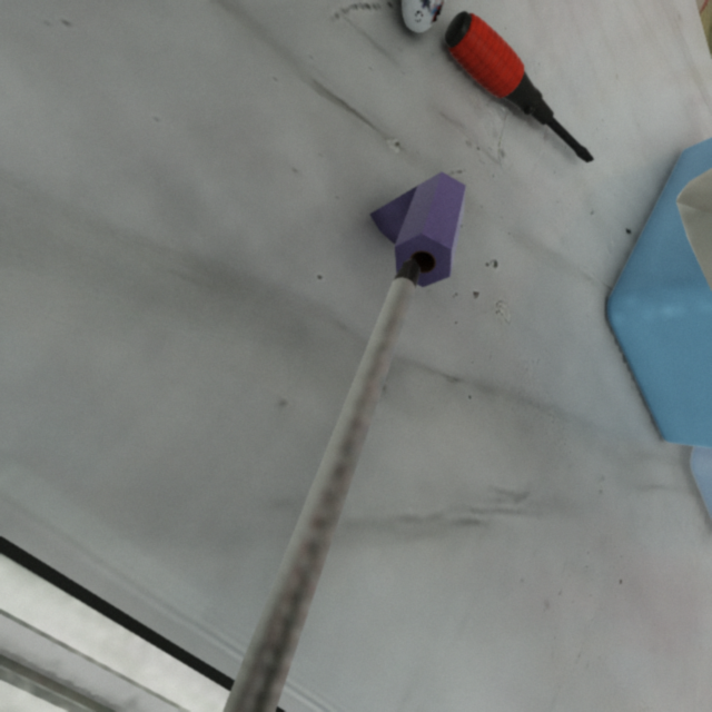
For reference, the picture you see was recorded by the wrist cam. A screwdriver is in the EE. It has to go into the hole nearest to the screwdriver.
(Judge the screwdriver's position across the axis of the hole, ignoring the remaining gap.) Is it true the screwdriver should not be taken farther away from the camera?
No
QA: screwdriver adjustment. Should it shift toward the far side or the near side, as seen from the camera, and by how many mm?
Far side, 3 mm
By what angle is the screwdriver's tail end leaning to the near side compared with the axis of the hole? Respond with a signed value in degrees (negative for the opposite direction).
0
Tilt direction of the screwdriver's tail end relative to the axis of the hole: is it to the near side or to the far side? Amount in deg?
0 degrees
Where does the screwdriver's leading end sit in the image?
(413, 259)
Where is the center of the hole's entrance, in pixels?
(422, 262)
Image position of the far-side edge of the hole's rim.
(419, 271)
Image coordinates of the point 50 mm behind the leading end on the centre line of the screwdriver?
(358, 411)
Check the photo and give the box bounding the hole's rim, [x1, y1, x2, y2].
[410, 252, 434, 271]
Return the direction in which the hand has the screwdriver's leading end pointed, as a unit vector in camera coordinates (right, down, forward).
[0.30, -0.72, 0.62]
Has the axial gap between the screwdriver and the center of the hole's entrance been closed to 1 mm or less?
no
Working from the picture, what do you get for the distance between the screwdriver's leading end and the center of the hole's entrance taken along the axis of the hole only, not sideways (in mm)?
5 mm
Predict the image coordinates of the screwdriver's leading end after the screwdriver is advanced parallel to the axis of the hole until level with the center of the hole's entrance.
(416, 250)
